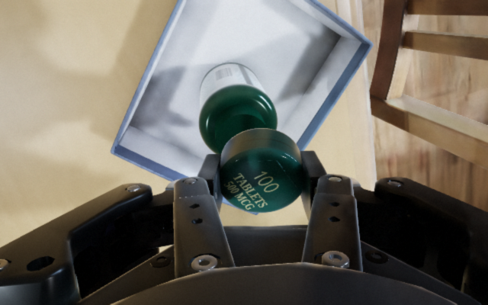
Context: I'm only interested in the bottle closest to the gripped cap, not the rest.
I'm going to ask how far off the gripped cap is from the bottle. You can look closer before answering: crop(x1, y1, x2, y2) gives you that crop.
crop(180, 100, 310, 230)
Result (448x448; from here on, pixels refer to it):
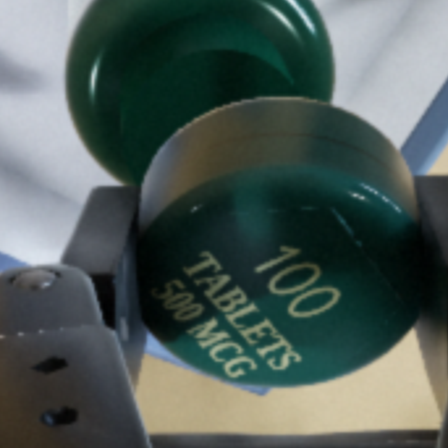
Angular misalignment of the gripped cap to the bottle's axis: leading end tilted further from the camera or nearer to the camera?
nearer
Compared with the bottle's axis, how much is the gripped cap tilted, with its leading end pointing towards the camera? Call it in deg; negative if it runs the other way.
11
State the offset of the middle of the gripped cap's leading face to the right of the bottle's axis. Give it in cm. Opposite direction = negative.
0.59
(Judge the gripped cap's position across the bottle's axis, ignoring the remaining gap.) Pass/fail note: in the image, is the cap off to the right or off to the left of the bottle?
Off to the right
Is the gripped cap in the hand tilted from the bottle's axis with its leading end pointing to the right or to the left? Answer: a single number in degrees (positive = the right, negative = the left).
9
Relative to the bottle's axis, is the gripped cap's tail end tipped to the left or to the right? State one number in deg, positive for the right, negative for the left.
-9
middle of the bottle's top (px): (215, 138)
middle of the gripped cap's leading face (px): (276, 207)
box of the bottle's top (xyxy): [123, 49, 308, 221]
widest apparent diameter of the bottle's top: 188 px
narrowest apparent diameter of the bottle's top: 171 px
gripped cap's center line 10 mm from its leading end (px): (279, 254)
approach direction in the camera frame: [-0.10, -0.42, 0.90]
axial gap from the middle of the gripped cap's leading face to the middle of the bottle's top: 2.89 cm
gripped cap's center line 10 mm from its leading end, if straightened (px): (287, 240)
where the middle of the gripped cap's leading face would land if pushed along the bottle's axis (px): (250, 130)
